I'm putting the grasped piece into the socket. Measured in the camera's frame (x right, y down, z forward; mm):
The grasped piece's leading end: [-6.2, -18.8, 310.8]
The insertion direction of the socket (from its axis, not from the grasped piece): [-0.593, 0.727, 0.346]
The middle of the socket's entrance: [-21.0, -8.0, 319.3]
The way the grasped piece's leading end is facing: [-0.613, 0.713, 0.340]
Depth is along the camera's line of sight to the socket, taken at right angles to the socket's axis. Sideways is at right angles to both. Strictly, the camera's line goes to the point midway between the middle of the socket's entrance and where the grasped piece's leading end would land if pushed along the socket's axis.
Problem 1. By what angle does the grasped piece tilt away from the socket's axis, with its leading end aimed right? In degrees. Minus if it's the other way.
-1
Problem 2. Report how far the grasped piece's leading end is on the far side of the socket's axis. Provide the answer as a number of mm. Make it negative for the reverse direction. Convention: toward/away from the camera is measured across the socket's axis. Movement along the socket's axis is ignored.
-2.2
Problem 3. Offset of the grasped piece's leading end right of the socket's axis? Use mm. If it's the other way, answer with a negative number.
4.5
